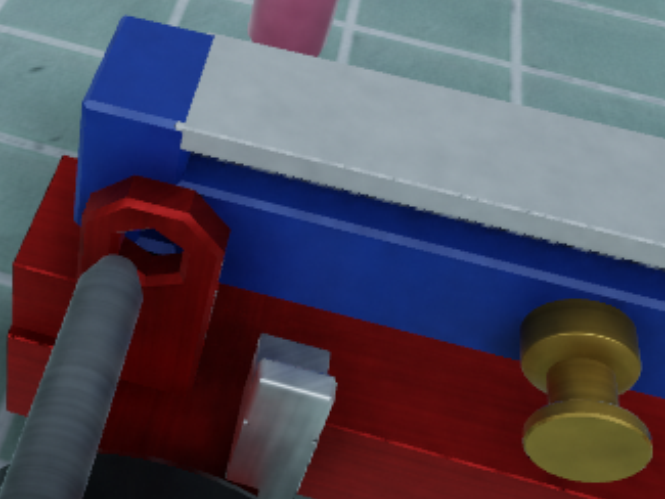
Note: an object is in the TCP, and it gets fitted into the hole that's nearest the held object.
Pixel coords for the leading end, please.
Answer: x=118, y=266
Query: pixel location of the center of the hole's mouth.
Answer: x=148, y=258
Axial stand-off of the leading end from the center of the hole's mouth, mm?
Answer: 7.3 mm
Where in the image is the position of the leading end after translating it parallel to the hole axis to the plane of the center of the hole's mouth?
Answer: x=134, y=222
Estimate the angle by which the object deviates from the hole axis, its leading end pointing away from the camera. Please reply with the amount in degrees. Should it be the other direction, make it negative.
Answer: 1
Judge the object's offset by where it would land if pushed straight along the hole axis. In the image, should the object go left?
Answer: No
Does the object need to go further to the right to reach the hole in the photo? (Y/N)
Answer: Y
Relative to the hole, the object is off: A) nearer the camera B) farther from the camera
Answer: A
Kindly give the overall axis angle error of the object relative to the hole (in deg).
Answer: 1°
